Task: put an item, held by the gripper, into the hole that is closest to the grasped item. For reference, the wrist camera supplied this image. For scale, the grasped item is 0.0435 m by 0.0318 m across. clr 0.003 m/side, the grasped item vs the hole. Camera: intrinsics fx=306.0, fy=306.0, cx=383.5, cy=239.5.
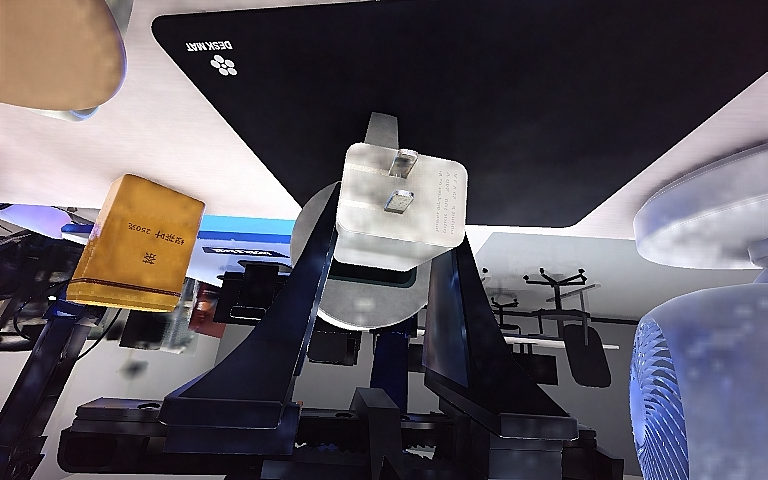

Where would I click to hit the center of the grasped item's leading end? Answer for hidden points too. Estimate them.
(376, 238)
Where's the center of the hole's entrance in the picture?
(371, 246)
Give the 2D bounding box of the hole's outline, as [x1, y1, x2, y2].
[321, 208, 415, 285]
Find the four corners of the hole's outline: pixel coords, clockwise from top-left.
(331, 208), (415, 222), (411, 285), (321, 274)
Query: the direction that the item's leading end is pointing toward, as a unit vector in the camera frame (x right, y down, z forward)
[-0.17, 0.22, 0.96]
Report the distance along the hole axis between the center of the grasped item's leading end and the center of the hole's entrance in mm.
8.0 mm
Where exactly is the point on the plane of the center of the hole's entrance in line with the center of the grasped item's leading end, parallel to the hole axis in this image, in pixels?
(373, 242)
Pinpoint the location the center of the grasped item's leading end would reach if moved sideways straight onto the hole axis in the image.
(374, 242)
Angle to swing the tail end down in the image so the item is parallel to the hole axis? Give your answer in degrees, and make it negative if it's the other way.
-4.9
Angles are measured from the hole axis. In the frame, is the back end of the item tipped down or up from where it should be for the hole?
down
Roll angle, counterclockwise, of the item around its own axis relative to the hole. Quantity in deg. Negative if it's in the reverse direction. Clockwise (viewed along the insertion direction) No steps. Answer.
-0.7
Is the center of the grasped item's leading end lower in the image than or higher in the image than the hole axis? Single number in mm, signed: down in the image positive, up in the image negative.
-2.4
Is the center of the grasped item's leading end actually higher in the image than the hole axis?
yes
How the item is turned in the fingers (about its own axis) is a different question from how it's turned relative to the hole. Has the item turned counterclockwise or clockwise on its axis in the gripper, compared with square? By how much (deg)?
clockwise, 0.1°
